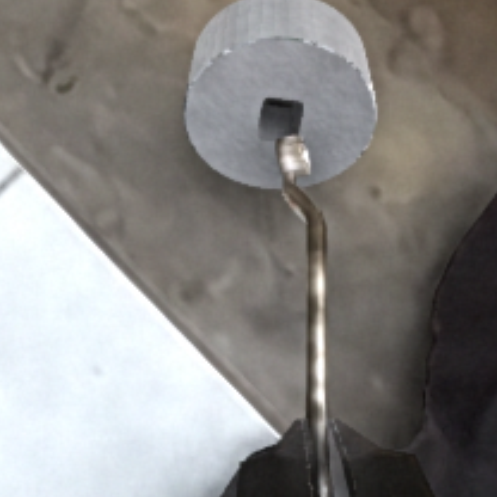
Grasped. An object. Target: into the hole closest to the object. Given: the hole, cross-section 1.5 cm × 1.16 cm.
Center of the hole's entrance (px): [280, 121]
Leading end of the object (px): [291, 139]
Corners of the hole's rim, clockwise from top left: [262, 96], [305, 102], [296, 144], [255, 139]
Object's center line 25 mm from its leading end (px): [293, 221]
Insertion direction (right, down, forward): [0.02, -0.86, 0.50]
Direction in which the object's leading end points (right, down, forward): [0.01, -0.97, 0.25]
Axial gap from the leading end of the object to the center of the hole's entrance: 9 mm
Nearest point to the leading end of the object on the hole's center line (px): [280, 140]
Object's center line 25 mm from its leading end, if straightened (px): [293, 204]
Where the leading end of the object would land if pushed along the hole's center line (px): [290, 120]

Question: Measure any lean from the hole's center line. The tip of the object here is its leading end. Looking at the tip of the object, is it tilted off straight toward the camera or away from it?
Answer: Toward

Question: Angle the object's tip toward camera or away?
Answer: away

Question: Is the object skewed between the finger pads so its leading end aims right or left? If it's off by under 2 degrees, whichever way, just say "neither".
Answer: Right

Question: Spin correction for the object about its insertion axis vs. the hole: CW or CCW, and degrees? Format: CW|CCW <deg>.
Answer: CW 23.1

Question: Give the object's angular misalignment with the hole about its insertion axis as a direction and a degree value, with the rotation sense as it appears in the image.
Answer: anticlockwise 23.1 deg

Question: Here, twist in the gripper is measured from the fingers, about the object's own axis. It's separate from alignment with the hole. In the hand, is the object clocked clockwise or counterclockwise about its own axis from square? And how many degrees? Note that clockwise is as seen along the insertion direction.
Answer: 12.9 degrees counterclockwise
